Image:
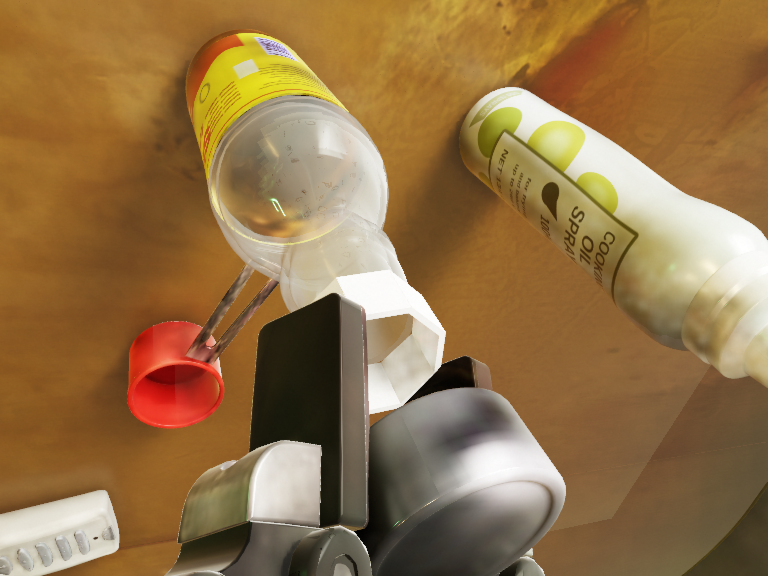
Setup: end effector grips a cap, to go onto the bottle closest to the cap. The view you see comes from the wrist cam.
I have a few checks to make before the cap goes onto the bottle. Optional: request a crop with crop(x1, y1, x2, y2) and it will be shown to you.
crop(250, 186, 640, 576)
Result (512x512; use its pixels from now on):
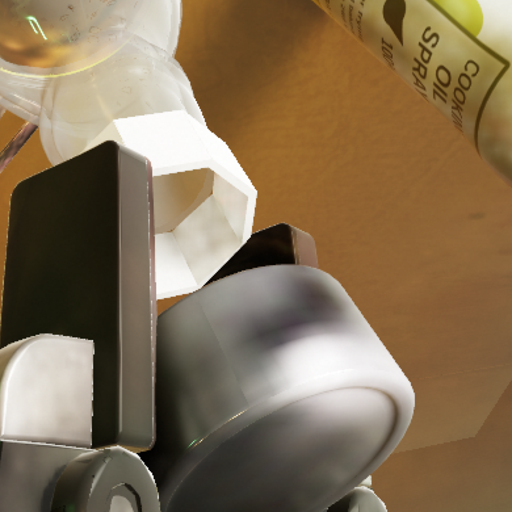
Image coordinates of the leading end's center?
(227, 355)
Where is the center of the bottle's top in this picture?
(170, 235)
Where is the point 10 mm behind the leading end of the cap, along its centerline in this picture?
(260, 419)
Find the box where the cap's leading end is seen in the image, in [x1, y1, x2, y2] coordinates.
[100, 260, 345, 437]
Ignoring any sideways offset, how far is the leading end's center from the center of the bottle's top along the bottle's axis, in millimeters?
24 mm
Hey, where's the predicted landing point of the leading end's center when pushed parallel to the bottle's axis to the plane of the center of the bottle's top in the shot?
(170, 235)
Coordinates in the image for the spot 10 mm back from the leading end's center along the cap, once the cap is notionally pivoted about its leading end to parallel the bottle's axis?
(257, 418)
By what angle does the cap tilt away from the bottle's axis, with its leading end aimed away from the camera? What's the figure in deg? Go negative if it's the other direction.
-3.9
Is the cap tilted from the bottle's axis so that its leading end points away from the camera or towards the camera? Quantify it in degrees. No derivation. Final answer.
3.9 degrees towards
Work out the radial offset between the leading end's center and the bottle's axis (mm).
0
